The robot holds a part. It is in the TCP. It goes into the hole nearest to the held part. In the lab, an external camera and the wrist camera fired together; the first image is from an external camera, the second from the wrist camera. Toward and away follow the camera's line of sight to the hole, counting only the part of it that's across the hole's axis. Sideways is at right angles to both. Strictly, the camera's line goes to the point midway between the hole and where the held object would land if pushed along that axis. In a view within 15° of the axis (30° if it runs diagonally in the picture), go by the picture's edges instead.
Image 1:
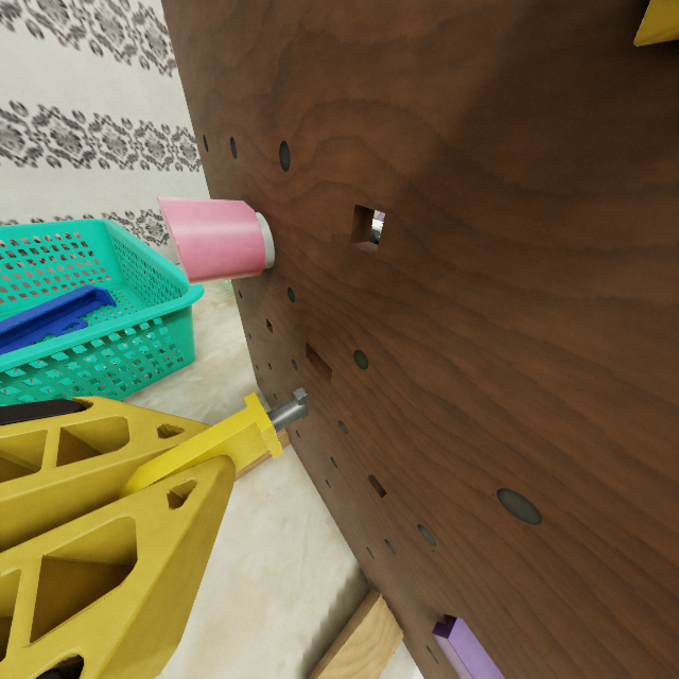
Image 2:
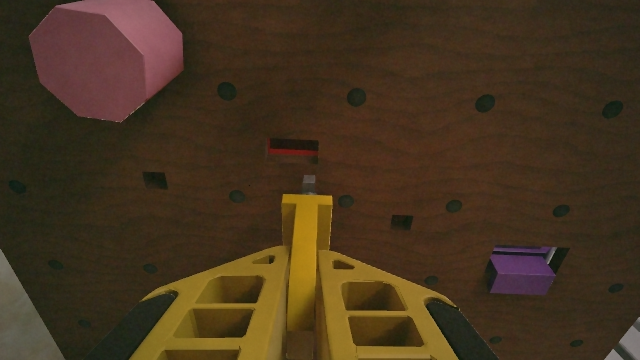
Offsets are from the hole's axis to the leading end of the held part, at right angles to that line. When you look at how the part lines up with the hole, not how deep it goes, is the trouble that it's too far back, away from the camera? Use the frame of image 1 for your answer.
Yes
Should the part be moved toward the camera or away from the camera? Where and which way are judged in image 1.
toward the camera
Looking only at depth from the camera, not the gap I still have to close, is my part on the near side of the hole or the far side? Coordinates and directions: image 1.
It's on the far side.
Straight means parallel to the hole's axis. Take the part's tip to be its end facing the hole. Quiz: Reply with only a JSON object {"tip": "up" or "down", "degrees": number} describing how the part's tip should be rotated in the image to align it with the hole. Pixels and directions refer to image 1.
{"tip": "down", "degrees": 2}
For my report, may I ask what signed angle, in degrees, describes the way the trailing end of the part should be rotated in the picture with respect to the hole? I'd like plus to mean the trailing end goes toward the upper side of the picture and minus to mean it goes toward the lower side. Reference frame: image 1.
+2°
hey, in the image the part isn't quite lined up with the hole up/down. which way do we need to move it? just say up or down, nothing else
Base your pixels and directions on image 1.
up
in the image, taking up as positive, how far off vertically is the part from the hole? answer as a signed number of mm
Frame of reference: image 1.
-11.1 mm
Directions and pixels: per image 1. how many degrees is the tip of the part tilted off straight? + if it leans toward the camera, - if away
+3°
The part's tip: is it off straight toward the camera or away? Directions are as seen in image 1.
Toward, by 3°.
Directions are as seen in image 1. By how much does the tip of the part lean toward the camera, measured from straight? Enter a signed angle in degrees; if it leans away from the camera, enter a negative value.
3°
